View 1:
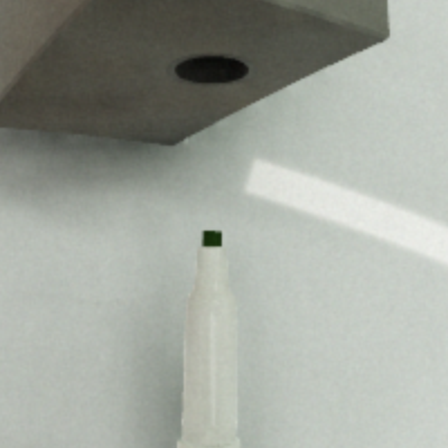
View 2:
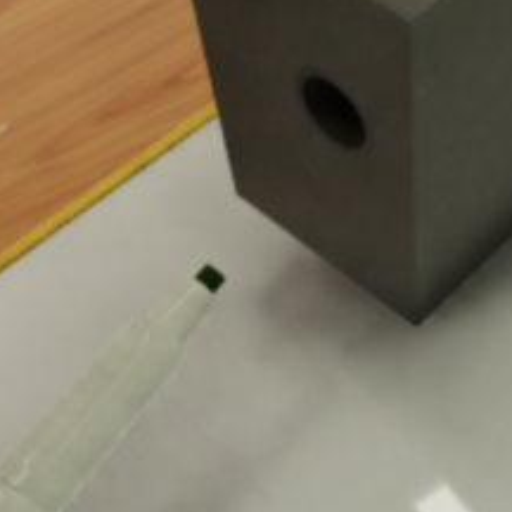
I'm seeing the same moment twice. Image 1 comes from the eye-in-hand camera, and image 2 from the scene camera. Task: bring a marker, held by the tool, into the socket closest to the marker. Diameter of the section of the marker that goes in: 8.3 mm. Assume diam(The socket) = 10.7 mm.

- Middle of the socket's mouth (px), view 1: [211, 70]
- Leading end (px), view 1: [212, 231]
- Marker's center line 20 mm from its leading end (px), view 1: [210, 360]
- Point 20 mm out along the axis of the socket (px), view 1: [212, 195]
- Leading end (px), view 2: [215, 272]
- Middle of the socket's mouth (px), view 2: [333, 113]
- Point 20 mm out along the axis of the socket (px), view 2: [214, 209]
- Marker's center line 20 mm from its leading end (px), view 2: [102, 404]
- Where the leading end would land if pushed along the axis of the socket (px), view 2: [354, 155]
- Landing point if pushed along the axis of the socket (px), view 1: [211, 85]
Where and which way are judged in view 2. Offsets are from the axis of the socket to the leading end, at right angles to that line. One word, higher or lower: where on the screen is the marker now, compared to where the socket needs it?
lower
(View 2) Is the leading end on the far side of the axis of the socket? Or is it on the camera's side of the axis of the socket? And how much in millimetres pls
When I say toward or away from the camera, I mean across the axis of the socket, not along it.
2.9 mm to the far side
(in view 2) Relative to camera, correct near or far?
Near
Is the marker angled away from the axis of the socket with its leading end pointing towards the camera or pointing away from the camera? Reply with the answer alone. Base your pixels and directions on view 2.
Towards
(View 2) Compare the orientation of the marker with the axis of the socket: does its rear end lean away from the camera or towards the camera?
Away
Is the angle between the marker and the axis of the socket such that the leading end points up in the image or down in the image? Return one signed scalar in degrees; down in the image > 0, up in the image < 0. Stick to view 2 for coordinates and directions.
-9.1
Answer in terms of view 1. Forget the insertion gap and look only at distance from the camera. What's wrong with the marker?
Too far from the camera.
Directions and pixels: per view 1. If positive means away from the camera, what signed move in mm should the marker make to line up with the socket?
-6.3 mm
